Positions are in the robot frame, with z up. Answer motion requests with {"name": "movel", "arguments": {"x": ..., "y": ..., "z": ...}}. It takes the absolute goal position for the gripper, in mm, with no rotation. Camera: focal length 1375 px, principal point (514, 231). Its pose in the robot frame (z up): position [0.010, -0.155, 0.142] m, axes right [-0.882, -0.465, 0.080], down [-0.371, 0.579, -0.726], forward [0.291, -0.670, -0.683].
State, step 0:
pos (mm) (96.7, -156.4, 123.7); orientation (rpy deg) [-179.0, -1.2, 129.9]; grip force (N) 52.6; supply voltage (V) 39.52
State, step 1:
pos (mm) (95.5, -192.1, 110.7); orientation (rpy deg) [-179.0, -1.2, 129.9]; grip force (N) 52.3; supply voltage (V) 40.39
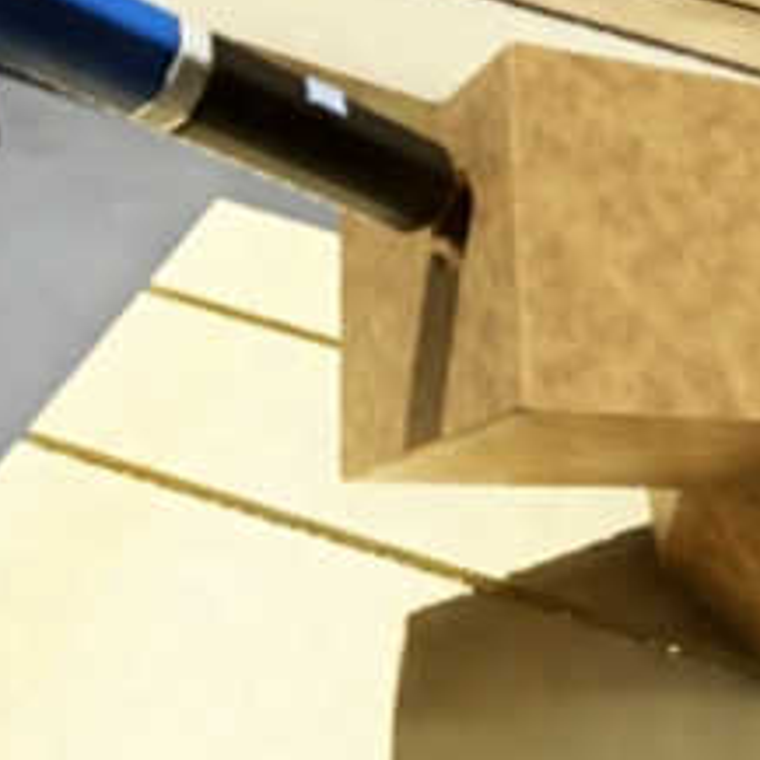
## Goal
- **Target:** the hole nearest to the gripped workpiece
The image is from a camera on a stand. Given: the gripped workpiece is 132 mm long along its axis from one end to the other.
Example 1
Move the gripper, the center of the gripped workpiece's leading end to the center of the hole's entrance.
{"name": "movel", "arguments": {"x": 94.0, "y": -191.5, "z": 109.4}}

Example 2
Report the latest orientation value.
[-179.0, -1.2, 129.9]

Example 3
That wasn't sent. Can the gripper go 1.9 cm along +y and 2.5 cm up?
{"name": "movel", "arguments": {"x": 95.5, "y": -173.1, "z": 135.7}}
